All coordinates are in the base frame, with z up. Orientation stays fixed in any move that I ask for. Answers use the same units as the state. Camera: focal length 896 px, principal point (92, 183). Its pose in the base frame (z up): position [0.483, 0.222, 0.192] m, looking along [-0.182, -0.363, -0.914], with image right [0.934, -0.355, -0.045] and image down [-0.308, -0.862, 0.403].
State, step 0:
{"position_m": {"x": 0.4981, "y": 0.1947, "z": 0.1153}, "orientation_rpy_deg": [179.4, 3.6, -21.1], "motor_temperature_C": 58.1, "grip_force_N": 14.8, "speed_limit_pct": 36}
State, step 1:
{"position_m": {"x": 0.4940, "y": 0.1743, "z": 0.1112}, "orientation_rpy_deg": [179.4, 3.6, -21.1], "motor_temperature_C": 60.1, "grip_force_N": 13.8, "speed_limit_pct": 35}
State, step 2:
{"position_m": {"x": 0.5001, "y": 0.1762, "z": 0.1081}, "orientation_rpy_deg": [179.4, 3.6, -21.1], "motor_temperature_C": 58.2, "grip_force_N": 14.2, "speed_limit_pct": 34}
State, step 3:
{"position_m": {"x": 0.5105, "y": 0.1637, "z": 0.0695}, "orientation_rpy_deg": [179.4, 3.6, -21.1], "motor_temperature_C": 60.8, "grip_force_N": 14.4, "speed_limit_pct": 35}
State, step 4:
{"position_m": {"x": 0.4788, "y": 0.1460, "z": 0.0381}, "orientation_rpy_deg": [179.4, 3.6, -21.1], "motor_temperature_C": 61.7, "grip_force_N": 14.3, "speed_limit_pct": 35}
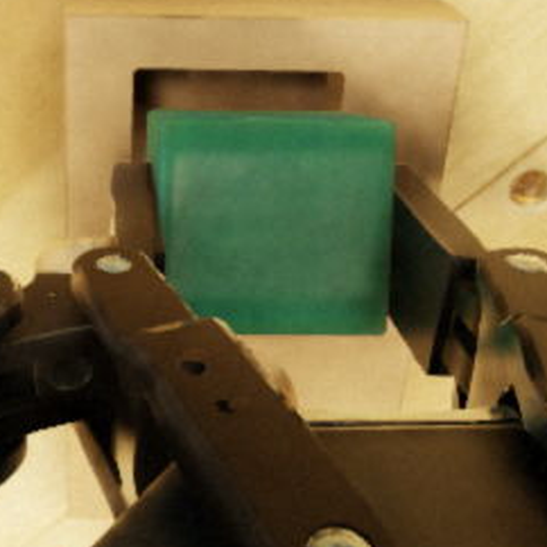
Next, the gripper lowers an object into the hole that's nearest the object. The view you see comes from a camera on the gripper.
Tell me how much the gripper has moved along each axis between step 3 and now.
{"x": -0.0317, "y": -0.0177, "z": -0.0314}
